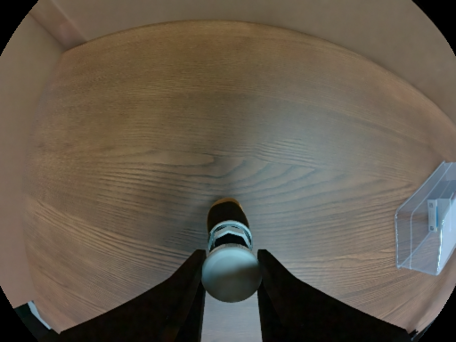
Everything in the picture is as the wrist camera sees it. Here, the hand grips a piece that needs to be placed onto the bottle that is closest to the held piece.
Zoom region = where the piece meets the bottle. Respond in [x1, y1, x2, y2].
[180, 220, 290, 330]
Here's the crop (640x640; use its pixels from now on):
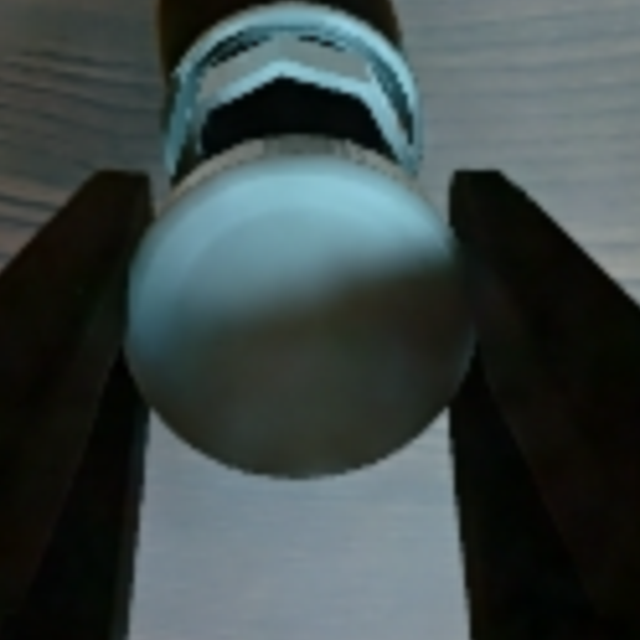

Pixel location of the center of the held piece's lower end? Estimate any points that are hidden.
(297, 285)

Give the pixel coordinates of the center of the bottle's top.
(292, 175)

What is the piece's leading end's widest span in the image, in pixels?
315 px

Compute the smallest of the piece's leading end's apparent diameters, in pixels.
290 px

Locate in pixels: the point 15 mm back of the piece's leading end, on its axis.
(298, 324)

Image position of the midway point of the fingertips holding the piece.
(296, 232)

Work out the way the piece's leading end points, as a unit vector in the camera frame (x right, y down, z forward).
[0.01, 0.33, 0.94]

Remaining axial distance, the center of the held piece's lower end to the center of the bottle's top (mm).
8.1 mm

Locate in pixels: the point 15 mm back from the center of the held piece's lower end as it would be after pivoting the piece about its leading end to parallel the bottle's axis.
(299, 363)

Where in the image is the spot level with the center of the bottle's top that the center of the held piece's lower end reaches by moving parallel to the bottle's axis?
(296, 250)

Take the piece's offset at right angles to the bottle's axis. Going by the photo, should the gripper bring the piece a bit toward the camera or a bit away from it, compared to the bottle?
A bit toward the camera, 8.5 mm.

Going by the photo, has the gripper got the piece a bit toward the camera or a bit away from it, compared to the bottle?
A bit away from the camera, 8.5 mm.

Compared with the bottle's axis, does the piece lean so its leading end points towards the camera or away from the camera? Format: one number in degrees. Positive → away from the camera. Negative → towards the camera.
14

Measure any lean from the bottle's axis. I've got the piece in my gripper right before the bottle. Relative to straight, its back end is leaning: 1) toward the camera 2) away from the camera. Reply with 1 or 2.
1
